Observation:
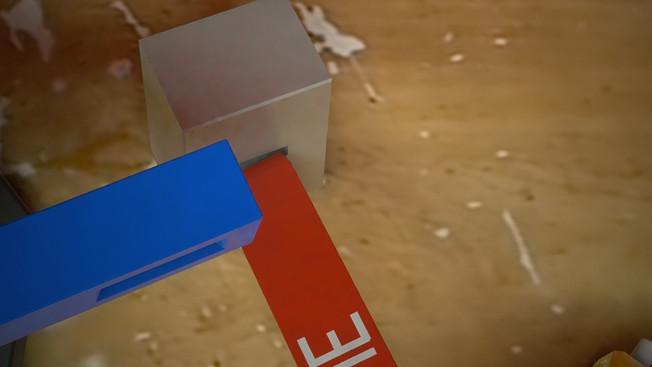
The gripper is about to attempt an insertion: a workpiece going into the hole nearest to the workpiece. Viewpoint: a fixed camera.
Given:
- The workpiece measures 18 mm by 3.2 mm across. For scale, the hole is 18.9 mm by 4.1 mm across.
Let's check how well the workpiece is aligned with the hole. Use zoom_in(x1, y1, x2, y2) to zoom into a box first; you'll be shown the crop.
zoom_in(90, 7, 450, 367)
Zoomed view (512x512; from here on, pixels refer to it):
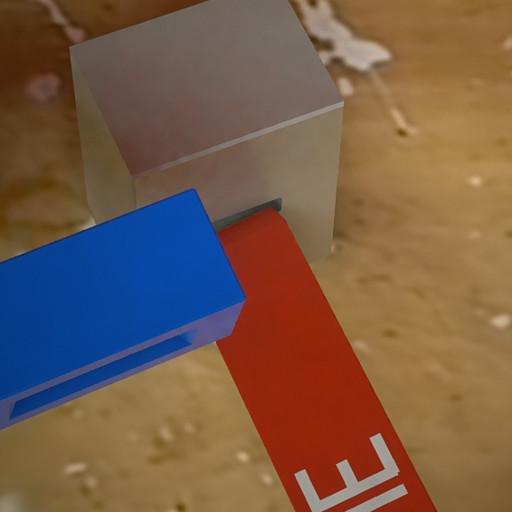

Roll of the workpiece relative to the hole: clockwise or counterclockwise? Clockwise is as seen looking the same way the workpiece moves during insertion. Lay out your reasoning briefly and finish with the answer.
Across its leading end, its midline runs from [177, 252] to [274, 206]
Matched to the hole, that would run from [175, 246] to [275, 212]
So it's rolled about 11° counterclockwise
Final answer: counterclockwise

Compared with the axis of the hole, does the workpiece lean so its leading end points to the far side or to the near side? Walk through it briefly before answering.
Leading end at [225, 229]
50 mm back along its center line: [351, 482]
If it were straight, that would be at [360, 497]
The difference has a component of 14.7 px to the near side
At about 2.41 px/mm, that's 14.7 / 2.41 = 6.1 mm
Its rear end leans asin(6.1 / 50) = 7° that way, so its leading end points to the far side
Final answer: far side

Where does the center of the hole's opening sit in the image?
[226, 223]

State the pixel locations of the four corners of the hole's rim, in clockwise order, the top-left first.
[170, 237], [281, 196], [281, 210], [171, 250]

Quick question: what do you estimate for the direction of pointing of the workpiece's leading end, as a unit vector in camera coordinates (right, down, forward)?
[-0.39, -0.73, 0.56]

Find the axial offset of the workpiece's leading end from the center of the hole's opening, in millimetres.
0.7

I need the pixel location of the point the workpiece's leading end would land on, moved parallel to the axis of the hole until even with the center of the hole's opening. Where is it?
[224, 226]

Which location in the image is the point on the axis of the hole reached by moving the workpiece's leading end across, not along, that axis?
[228, 227]
